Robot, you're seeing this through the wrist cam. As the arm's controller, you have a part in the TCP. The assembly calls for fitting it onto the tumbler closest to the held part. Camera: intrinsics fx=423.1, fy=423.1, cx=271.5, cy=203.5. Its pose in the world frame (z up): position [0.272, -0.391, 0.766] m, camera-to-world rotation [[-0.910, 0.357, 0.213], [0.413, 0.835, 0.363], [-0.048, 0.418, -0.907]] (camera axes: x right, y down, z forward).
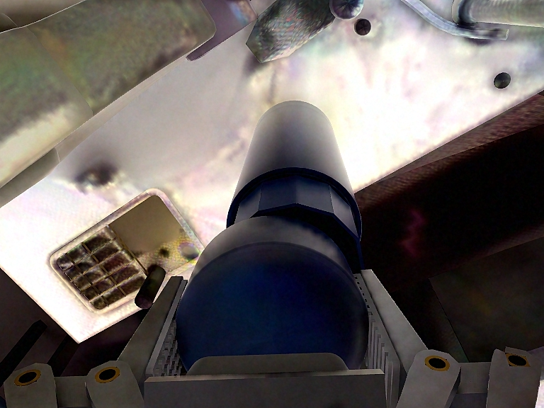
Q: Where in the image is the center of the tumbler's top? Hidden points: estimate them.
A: (293, 267)
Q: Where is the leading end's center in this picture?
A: (272, 292)
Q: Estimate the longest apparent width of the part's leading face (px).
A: 162
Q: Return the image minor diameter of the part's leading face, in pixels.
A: 148
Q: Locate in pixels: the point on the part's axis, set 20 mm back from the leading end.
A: (272, 317)
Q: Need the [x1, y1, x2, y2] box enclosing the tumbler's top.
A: [223, 203, 364, 323]
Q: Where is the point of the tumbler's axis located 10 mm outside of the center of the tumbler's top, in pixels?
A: (293, 281)
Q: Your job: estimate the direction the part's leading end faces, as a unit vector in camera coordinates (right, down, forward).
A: [0.00, -0.24, 0.97]
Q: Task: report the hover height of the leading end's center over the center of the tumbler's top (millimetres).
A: 8.2
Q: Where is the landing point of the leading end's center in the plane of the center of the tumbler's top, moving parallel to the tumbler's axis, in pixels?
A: (273, 280)
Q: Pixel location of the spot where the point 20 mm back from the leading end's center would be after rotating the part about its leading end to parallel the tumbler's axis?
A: (269, 325)
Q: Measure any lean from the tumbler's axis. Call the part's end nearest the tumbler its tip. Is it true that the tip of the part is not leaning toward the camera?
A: Yes
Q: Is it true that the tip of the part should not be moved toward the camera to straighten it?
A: No
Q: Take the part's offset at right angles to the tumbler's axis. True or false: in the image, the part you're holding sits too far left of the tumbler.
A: True
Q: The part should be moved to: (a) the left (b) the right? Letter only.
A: b
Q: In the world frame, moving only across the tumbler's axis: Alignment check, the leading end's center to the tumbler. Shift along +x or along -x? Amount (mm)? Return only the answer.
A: 10.6 mm -x
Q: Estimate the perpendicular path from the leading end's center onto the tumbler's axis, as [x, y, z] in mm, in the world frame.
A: [-10.6, -2.8, 0.0]
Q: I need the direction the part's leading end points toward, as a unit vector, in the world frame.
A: [0.12, 0.15, -0.98]
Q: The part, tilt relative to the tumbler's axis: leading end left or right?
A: Left
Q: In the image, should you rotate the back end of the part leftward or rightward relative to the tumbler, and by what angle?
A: Leftward, 3°
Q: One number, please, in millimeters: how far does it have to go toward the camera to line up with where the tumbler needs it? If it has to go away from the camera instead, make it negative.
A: +7.1 mm
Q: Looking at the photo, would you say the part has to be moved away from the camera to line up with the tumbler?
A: No
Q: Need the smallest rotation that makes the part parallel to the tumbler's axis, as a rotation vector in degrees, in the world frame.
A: [-8, 7, 0]
